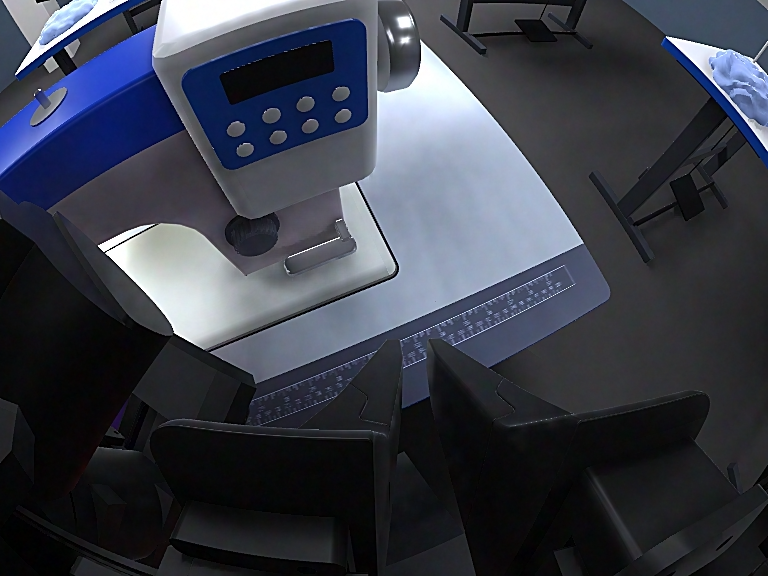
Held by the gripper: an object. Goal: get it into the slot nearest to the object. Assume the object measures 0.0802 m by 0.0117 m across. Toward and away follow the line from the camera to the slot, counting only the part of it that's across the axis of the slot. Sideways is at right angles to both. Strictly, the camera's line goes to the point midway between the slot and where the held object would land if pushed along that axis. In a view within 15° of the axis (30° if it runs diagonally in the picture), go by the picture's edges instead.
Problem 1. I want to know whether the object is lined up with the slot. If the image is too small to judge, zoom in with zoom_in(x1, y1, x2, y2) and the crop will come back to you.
zoom_in(40, 330, 230, 520)
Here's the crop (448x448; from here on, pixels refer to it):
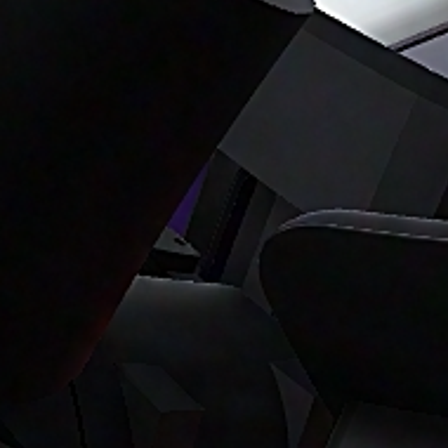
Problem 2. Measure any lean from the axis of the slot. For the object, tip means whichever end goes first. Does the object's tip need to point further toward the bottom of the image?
No
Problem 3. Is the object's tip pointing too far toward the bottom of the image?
Yes
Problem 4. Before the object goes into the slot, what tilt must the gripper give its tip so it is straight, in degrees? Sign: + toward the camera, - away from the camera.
-3°
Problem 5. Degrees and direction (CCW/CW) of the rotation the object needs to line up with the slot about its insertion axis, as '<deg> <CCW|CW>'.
2 CCW
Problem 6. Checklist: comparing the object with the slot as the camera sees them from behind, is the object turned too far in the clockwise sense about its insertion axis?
Yes
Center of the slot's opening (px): x=193, y=257
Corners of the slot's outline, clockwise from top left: x=219, y=141, x=249, y=147, x=176, y=358, x=145, y=363
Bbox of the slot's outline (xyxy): [145, 141, 249, 363]
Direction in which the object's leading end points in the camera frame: [-0.93, -0.37, 0.05]
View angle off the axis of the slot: 57°
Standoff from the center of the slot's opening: 2.7 mm
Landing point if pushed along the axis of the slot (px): x=208, y=243
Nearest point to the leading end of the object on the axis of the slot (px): x=199, y=261
